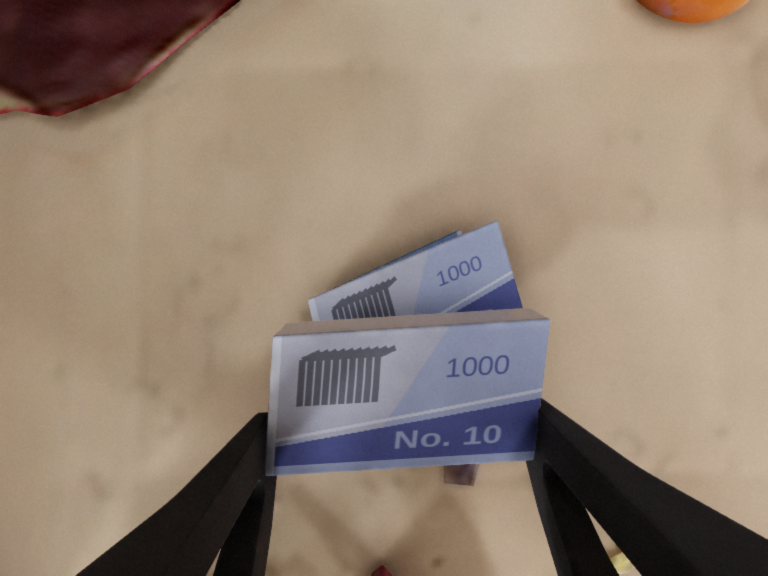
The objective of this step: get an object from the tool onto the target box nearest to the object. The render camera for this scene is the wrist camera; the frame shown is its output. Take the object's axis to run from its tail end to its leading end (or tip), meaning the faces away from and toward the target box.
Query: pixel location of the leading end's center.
(401, 379)

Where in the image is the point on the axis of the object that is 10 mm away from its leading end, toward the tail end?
(403, 394)

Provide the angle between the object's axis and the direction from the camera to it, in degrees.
20.2°

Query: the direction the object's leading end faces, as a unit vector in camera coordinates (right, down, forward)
[-0.01, -0.14, 0.99]

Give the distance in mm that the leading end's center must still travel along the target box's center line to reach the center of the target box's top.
Unclear from nearly end-on: probably 14 to 27 mm. A side view would settle it.

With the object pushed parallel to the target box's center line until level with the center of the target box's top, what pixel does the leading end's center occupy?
(399, 366)

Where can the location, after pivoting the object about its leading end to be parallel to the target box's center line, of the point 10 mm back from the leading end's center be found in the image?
(402, 387)

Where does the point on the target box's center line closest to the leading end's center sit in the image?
(419, 316)

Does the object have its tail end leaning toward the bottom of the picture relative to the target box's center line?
Yes

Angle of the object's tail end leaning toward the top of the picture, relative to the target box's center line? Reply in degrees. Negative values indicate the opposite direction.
-9.1

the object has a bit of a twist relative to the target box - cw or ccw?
cw

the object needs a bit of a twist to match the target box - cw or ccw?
ccw

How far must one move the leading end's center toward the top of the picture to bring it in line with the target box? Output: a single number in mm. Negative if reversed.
15

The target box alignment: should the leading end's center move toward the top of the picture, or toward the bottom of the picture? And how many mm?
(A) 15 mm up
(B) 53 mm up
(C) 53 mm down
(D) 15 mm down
A

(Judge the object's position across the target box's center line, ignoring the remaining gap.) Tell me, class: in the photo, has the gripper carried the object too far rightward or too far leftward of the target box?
It has carried it too far leftward.
